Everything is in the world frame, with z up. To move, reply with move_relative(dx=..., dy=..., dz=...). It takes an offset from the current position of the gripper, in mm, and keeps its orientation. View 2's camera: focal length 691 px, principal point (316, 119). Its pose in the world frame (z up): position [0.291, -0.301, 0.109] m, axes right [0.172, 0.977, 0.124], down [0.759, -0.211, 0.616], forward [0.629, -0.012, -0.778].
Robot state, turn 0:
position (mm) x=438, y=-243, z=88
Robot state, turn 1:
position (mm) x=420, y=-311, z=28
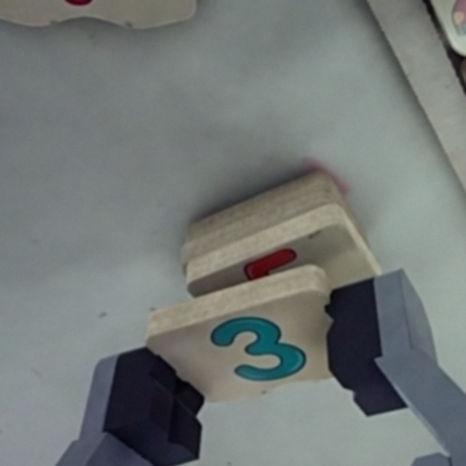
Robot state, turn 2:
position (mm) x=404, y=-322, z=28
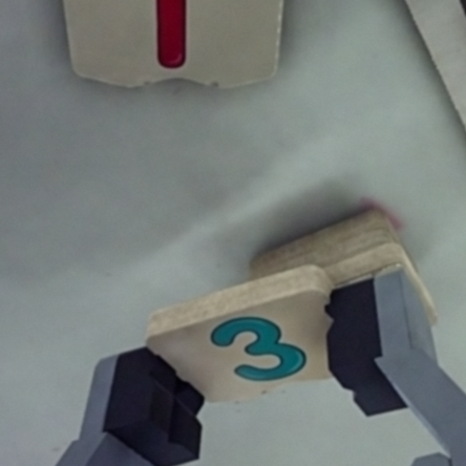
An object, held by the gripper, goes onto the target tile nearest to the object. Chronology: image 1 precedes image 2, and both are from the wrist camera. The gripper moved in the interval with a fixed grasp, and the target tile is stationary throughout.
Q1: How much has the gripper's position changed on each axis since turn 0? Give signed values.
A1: x=-34, y=-79, z=-60
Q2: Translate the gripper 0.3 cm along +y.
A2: move_relative(dx=0, dy=3, dz=0)
